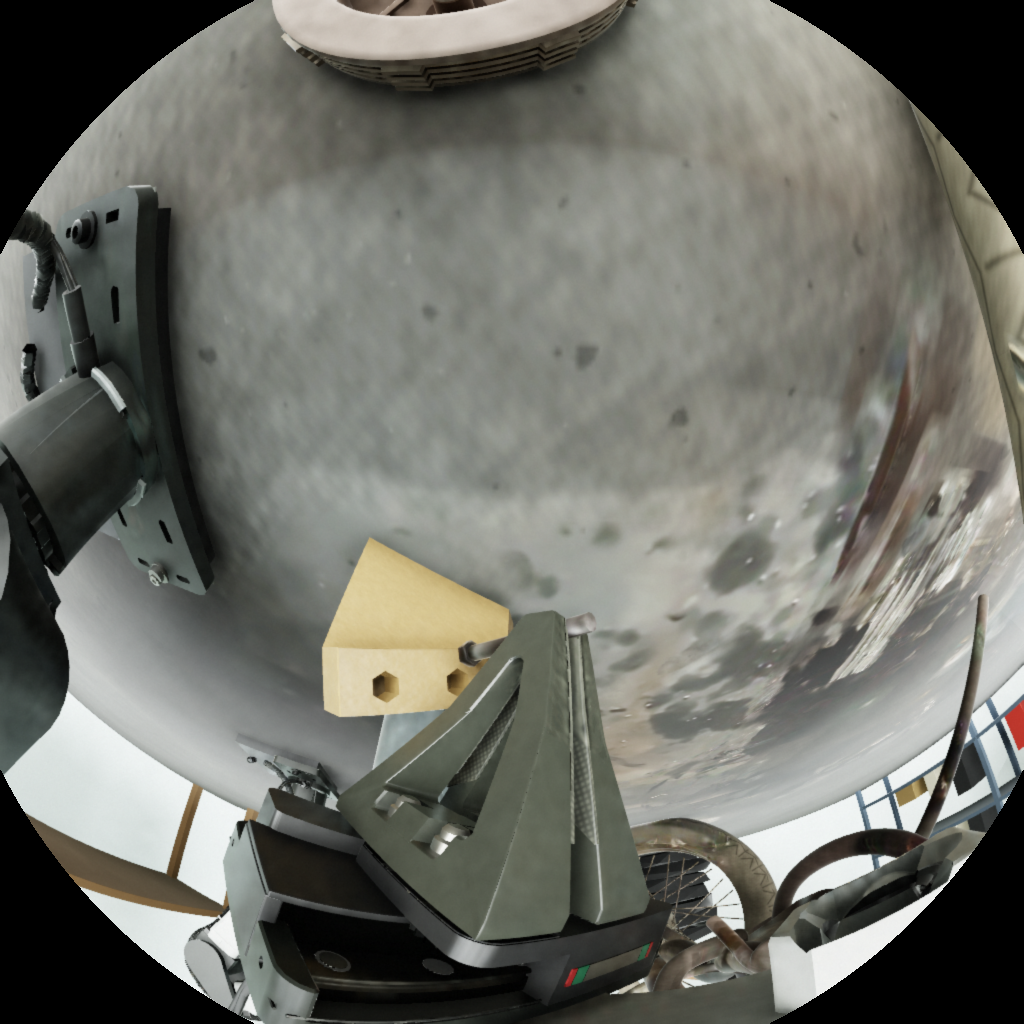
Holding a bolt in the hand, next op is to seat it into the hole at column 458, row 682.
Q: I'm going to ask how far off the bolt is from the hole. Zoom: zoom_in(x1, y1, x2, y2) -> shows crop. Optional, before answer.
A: zoom_in(380, 590, 540, 750)
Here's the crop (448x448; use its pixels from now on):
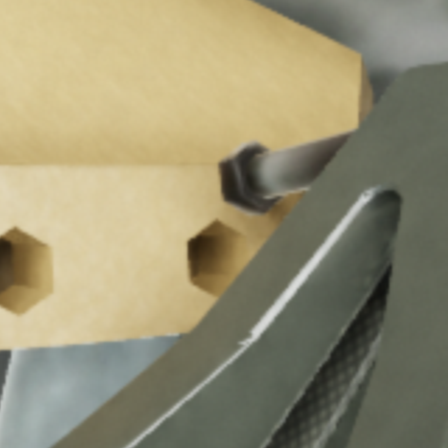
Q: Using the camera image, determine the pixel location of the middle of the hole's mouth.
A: [218, 259]
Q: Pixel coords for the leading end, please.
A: [242, 181]
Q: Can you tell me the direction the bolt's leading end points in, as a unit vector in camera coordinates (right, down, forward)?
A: [-0.69, 0.40, 0.61]
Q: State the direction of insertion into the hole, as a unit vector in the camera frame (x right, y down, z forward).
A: [-0.66, 0.30, 0.68]
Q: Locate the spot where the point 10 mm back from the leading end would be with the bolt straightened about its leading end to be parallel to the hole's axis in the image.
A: [291, 178]
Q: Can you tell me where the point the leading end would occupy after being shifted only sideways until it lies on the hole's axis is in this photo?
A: [238, 260]
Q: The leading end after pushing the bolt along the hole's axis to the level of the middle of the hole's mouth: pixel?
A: [222, 181]
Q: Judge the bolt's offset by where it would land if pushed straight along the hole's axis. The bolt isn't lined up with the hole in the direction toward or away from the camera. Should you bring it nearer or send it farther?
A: Nearer
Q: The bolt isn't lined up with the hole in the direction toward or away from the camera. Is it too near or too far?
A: Too far
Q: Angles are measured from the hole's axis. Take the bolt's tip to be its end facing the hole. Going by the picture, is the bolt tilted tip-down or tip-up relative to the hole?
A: tip-down
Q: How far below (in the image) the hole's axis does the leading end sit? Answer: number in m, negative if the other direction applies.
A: -0.0101
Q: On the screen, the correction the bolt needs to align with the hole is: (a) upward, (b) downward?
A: (b) downward
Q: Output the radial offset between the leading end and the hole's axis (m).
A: 0.0101
